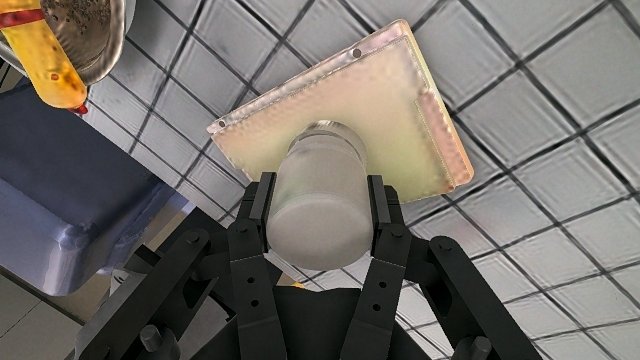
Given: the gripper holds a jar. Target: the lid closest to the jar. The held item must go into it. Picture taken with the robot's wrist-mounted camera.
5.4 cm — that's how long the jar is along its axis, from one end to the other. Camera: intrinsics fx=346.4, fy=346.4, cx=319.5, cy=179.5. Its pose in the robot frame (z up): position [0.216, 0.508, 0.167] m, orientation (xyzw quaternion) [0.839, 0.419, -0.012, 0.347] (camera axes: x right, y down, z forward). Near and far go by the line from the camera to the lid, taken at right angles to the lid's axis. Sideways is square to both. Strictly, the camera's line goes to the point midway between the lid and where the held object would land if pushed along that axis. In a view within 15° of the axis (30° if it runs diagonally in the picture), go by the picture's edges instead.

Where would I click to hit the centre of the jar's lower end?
(322, 167)

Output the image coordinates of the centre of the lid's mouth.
(324, 165)

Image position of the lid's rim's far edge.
(311, 189)

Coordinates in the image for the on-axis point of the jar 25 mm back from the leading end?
(321, 196)

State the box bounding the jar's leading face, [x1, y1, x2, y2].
[285, 135, 359, 195]

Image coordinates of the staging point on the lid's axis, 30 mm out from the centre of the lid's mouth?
(306, 197)

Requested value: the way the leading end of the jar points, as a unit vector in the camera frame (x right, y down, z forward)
[0.03, -0.61, 0.79]

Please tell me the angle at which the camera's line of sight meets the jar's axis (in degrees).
36°

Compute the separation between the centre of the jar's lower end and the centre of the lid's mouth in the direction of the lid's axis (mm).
7.5 mm

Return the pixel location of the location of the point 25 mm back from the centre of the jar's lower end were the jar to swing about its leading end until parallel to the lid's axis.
(307, 194)

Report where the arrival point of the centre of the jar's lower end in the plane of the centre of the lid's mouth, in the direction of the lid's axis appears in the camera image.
(326, 160)

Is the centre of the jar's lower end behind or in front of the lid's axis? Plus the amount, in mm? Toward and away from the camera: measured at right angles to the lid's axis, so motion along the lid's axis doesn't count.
in front, 4.3 mm

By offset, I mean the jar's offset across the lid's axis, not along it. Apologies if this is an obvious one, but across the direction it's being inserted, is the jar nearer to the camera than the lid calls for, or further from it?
nearer

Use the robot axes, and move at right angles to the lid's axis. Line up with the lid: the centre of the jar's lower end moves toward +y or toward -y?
-y

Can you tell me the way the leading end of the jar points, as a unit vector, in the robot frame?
[-0.20, -0.20, -0.96]

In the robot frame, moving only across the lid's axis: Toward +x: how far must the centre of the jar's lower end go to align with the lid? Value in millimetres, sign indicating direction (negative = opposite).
2.1

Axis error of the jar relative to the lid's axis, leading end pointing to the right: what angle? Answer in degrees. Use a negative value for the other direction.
-15

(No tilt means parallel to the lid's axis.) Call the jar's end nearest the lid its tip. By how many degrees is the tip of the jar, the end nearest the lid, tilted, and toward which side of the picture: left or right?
15° to the left
